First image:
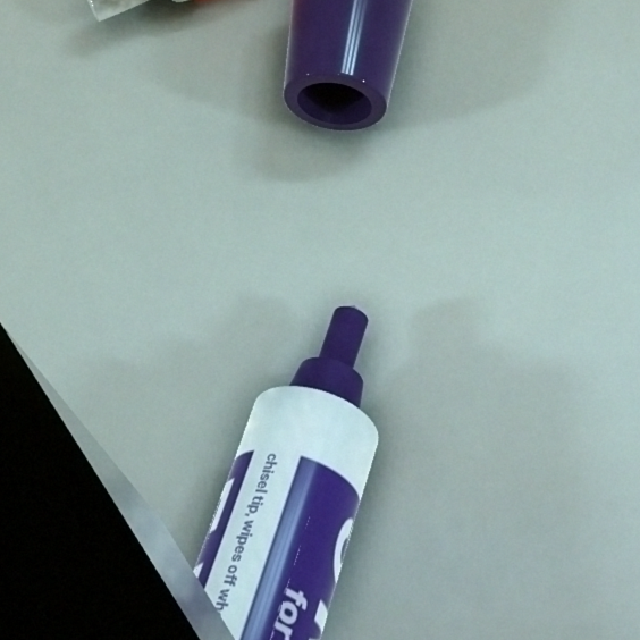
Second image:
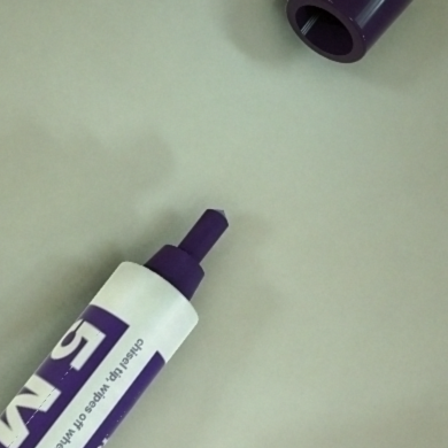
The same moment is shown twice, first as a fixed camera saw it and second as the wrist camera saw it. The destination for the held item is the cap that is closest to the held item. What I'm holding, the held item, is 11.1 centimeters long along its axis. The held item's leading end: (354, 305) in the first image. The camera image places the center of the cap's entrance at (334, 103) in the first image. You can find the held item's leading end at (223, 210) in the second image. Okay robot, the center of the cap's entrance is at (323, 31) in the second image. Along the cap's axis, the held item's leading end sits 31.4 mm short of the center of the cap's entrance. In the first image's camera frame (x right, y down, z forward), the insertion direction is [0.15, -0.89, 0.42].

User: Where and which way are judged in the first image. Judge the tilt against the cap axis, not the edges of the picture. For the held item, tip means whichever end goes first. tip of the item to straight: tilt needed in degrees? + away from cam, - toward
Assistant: -9°

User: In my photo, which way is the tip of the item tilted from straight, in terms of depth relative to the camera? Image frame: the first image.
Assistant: Away from the camera

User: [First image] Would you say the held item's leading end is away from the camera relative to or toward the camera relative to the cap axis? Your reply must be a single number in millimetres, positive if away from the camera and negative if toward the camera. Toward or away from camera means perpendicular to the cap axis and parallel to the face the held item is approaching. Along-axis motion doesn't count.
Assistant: 1.0

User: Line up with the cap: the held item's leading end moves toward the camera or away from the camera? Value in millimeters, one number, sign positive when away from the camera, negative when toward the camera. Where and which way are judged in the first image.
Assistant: -1.0

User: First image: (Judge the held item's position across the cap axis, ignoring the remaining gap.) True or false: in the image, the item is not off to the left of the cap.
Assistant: True

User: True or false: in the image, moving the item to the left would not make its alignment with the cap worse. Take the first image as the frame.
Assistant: True

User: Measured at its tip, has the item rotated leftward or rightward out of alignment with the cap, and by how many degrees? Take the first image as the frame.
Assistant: Rightward, 8°
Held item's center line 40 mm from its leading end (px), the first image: (269, 564)
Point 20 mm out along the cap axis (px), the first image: (314, 222)
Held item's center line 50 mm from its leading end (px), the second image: (51, 432)
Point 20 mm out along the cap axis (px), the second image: (247, 131)
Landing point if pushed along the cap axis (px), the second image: (337, 62)
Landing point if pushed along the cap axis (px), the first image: (383, 115)
